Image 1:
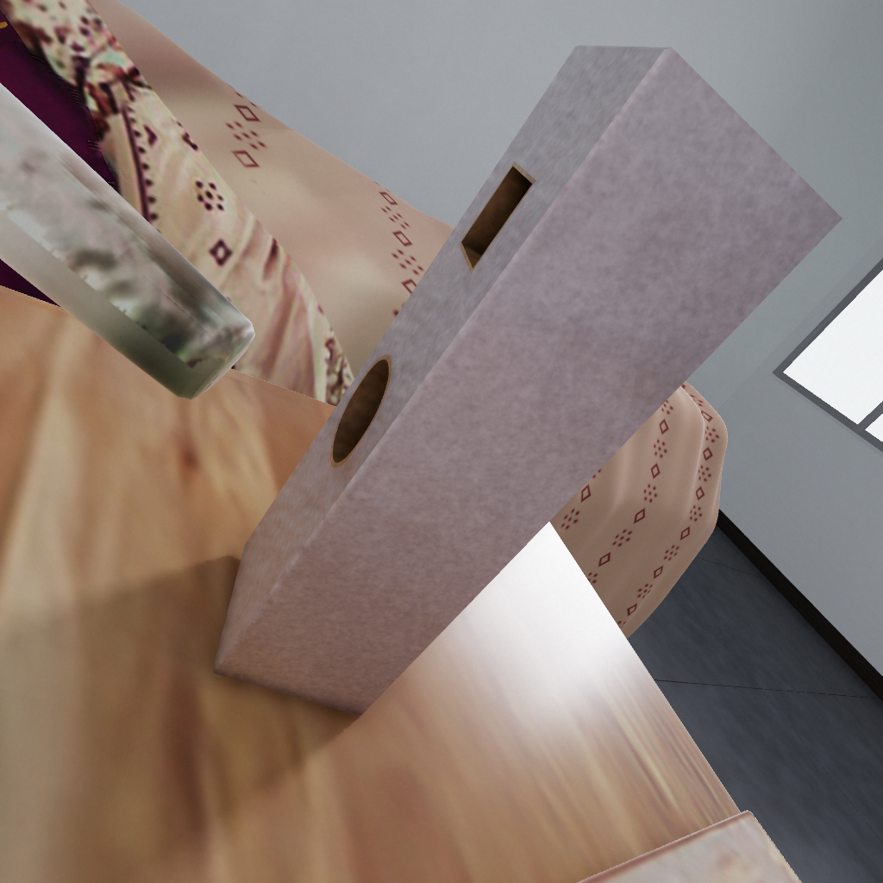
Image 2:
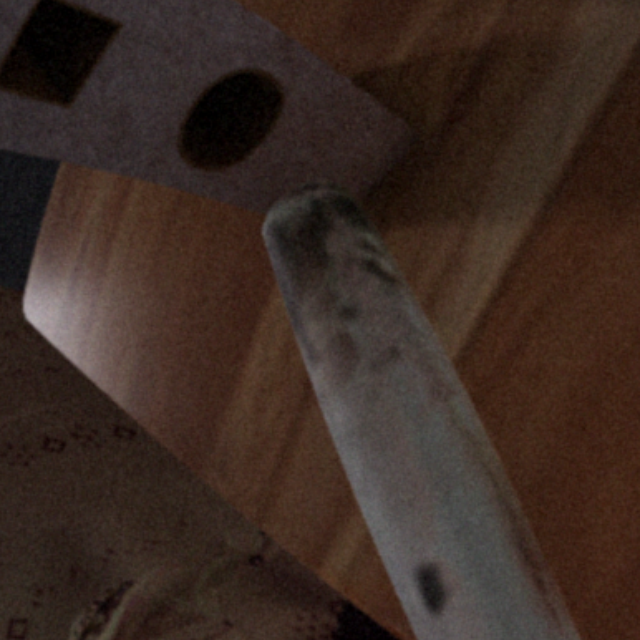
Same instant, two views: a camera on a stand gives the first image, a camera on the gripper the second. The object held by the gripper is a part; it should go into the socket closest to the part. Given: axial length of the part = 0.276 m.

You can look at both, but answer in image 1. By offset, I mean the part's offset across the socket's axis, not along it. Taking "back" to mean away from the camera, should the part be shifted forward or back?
forward
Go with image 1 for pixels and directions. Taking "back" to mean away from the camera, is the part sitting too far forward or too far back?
too far back
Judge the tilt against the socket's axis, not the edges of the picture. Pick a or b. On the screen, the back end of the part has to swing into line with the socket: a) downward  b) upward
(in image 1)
a
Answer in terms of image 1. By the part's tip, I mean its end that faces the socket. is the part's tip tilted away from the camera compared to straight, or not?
no
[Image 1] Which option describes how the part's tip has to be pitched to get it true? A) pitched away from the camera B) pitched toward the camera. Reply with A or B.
A
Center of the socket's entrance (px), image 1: x=359, y=410
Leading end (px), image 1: x=226, y=369
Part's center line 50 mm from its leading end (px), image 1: x=33, y=201
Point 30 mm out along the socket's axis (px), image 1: x=237, y=347
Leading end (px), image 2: x=308, y=210
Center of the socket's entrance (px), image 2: x=232, y=121
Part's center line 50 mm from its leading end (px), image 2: x=388, y=389
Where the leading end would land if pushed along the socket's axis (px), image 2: x=243, y=146
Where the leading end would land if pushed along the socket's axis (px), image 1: x=342, y=426
